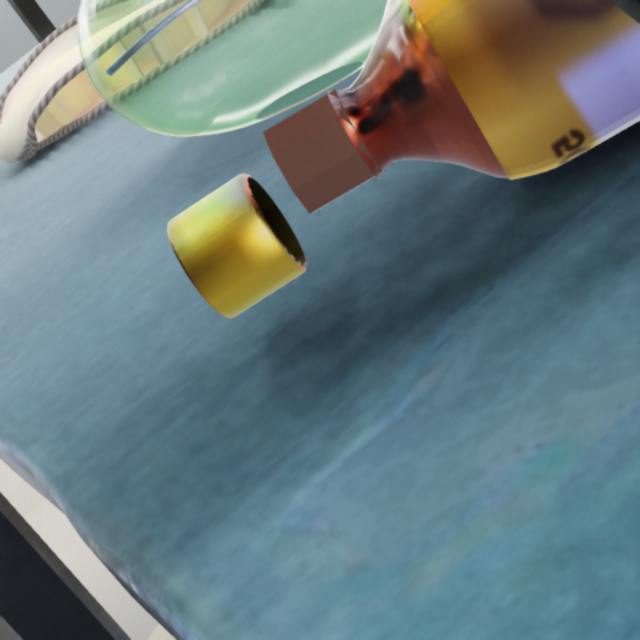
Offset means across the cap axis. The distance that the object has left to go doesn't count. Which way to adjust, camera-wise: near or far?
Far.
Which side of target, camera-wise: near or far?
Near.
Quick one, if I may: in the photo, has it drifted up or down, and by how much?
Up, 9 mm
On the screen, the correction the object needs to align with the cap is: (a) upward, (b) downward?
(b) downward
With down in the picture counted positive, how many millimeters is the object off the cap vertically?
-9 mm
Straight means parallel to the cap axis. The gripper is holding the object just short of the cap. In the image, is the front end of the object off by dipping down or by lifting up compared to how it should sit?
up
